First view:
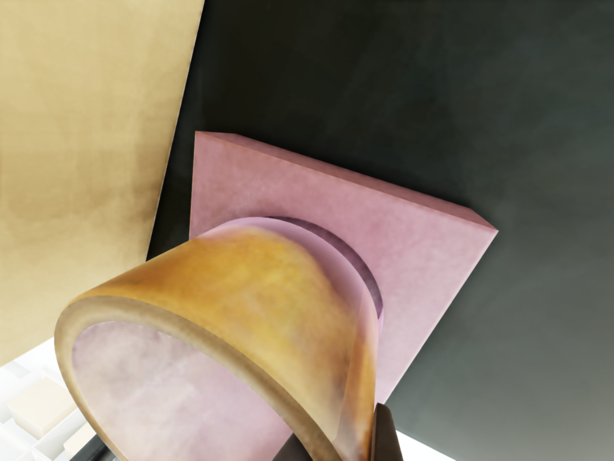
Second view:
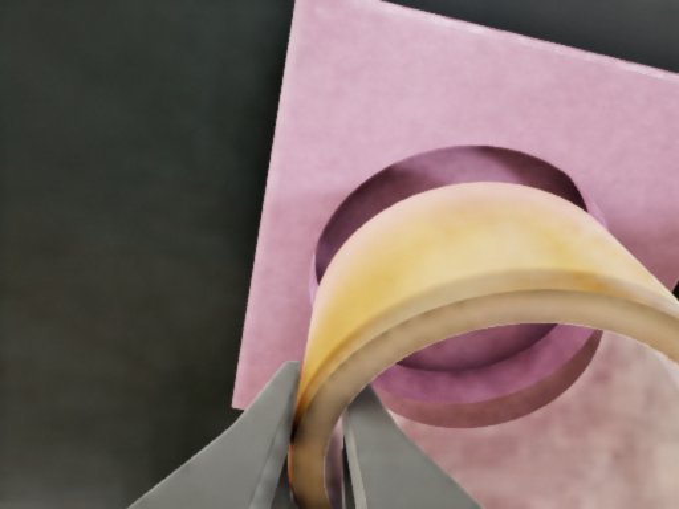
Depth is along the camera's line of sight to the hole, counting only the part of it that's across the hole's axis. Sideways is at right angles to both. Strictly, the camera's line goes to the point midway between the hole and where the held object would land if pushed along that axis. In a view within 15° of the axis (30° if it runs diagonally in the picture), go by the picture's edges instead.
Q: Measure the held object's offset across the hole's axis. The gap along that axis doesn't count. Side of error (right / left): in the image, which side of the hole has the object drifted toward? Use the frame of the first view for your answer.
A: Left
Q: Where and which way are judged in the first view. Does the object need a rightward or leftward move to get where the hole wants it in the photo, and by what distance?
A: Rightward, 3.0 mm
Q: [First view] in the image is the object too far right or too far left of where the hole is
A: too far left
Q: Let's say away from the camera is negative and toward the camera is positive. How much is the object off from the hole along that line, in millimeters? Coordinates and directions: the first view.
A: +3.2 mm
